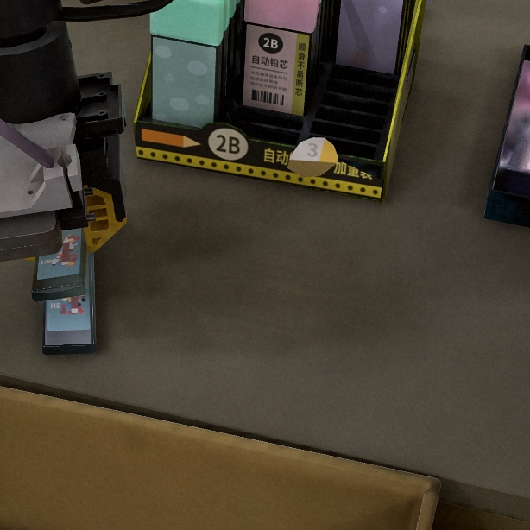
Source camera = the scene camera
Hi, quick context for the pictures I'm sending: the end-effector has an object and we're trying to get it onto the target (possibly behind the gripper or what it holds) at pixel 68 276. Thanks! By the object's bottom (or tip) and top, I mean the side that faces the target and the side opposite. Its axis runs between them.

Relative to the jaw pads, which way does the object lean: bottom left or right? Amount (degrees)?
Hard to tell from this view: somewhere between 14° left and 19° right. A closer look or another angle would help.
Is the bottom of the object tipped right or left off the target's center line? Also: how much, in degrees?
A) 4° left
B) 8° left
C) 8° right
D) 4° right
C
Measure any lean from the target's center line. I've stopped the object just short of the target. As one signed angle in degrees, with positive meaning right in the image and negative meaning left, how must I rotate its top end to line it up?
8°
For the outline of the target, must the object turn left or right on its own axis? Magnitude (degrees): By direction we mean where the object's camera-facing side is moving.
0°
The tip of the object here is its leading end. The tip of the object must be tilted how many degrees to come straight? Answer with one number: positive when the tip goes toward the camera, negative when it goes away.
-16°
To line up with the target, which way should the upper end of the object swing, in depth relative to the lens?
Toward the lens
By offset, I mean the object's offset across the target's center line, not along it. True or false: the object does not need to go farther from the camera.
True
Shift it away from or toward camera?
Toward
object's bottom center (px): [63, 253]
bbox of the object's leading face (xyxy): [34, 210, 90, 303]
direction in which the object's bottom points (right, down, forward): [0.12, 0.87, 0.47]
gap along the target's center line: 16.2 mm
